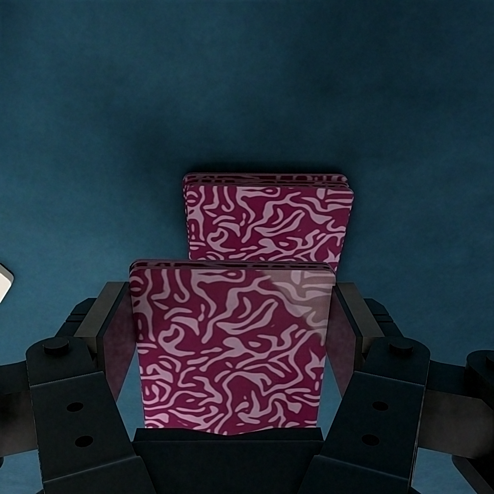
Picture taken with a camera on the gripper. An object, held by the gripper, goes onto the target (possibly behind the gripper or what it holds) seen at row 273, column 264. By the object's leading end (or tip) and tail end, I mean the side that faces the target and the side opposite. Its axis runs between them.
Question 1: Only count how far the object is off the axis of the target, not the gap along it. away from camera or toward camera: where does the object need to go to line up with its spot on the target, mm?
away from camera, 7.0 mm
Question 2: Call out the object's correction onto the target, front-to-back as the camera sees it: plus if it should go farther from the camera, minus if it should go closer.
+7.0 mm
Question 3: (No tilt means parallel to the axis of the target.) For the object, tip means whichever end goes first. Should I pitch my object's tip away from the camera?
No.
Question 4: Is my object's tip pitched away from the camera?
Yes.
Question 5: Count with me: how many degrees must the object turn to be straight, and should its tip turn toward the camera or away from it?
13.4 degrees, toward the camera.
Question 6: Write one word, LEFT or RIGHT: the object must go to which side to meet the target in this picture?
RIGHT
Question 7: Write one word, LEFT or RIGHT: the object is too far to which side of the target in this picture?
LEFT
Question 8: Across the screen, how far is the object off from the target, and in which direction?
12.7 mm to the left
